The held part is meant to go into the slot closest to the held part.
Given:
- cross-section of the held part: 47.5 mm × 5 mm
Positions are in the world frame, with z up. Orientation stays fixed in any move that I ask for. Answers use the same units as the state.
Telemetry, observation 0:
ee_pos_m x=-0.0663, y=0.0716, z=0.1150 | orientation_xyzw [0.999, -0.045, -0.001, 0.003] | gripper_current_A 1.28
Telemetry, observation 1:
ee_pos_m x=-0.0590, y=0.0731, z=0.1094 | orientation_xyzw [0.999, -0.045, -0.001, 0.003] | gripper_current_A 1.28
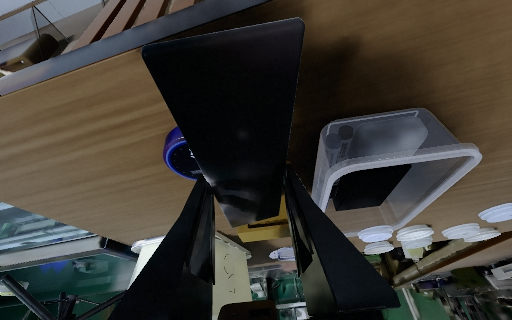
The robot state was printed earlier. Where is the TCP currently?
x=-0.0590, y=0.0731, z=0.1094
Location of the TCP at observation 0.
x=-0.0663, y=0.0716, z=0.1150
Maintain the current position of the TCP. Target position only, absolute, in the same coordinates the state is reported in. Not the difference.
x=-0.0590, y=0.0731, z=0.1094
